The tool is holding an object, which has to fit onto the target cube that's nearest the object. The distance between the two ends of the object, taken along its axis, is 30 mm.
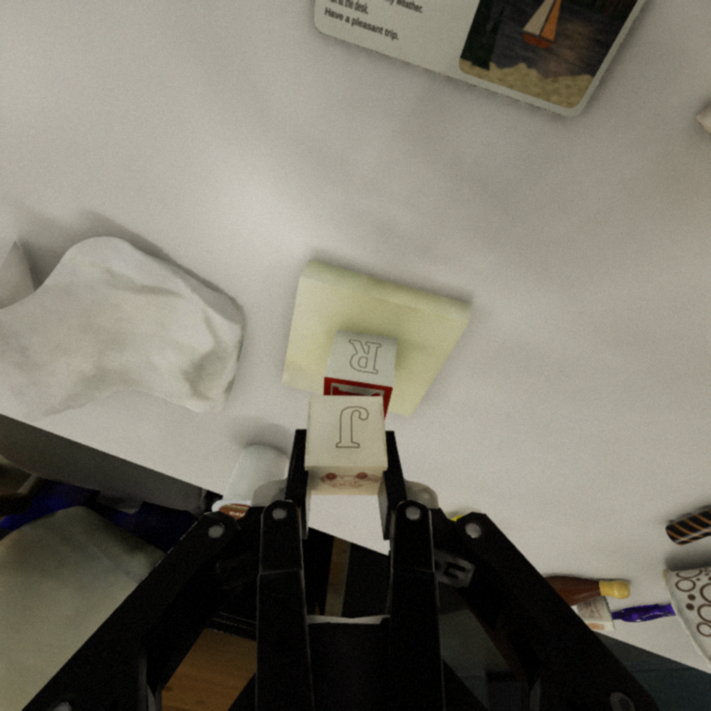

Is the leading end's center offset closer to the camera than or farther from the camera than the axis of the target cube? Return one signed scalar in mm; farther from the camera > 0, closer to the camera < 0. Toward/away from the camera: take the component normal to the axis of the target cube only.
+0.5
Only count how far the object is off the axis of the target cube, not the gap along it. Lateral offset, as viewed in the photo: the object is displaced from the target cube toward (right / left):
Left
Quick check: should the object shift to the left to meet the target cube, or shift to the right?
It should shift to the right.
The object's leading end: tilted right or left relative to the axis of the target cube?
left
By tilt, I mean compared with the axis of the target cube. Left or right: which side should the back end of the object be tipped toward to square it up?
Left
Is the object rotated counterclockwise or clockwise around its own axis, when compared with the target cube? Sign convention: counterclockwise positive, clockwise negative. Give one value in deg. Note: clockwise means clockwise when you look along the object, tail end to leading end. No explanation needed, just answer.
+2
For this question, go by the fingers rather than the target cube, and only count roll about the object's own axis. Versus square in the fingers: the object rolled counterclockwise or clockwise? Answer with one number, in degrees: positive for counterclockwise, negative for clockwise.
0
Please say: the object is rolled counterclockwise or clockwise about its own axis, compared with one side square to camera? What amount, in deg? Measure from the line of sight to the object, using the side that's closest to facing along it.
2 deg clockwise
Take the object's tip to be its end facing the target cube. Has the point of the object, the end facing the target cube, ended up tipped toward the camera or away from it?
Toward the camera
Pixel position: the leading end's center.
[345, 413]
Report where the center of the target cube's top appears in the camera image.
[355, 403]
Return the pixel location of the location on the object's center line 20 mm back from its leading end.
[345, 456]
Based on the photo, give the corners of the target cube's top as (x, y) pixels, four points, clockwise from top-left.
[323, 375], [393, 387], [383, 427], [321, 417]
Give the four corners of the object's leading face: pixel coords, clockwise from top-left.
[309, 394], [382, 395], [376, 430], [311, 430]
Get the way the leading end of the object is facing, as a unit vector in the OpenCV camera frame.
[-0.02, -0.76, 0.64]
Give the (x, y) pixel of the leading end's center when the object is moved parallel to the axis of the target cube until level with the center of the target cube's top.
[347, 402]
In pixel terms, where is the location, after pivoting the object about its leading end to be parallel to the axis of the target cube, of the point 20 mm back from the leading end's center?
[337, 453]
